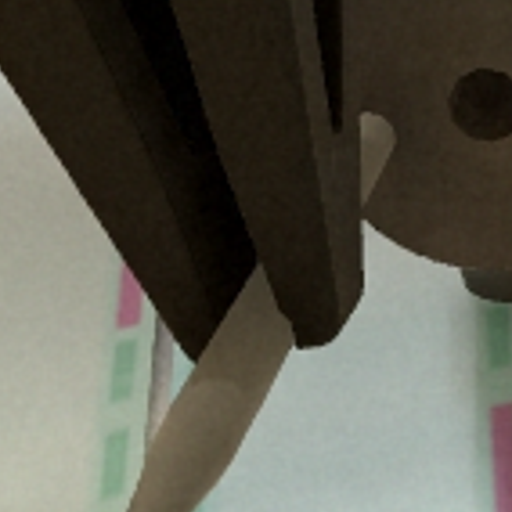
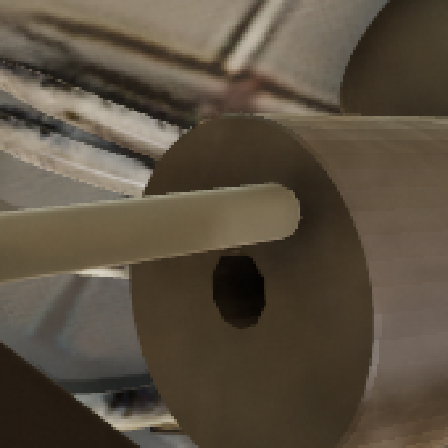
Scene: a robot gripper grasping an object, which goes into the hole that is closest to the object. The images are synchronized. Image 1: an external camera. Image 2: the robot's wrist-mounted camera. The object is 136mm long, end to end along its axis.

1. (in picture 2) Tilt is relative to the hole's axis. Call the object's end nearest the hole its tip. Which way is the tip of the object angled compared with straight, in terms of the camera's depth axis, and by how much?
Away from the camera, 2°
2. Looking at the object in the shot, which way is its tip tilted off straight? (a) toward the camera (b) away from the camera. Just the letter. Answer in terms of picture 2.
b
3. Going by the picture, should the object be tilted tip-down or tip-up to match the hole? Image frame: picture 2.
tip-down
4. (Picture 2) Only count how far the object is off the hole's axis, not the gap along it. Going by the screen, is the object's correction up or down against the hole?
The correction is down on the screen.
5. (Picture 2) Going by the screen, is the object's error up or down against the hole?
The error is up on the screen.
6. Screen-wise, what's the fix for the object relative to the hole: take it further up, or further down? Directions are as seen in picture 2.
Take it further down on the screen.
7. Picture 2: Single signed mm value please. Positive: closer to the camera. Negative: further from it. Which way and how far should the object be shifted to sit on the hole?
-10
